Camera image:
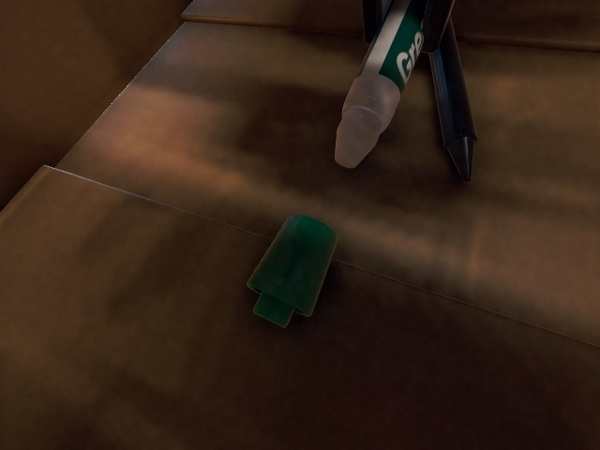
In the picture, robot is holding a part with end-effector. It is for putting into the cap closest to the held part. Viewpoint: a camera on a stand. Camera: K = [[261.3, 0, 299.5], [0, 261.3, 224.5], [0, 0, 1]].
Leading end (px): (345, 162)
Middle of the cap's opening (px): (312, 229)
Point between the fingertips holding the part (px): (407, 27)
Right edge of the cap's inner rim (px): (335, 239)
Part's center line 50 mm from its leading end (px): (396, 46)
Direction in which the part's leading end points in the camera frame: [-0.41, 0.90, -0.14]
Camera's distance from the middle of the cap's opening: 7.8 cm
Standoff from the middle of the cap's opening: 28.7 mm
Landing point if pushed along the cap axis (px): (311, 232)
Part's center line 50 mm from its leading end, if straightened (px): (389, 71)
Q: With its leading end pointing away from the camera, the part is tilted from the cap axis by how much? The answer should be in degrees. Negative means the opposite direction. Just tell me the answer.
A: +12.4
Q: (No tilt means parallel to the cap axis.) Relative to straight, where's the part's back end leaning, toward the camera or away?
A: It's leaning toward the camera.
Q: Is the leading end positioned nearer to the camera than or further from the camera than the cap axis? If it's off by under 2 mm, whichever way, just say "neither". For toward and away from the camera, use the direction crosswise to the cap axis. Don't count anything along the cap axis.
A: Further
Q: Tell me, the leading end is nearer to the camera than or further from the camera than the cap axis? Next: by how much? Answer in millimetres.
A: Further, 2.7 mm
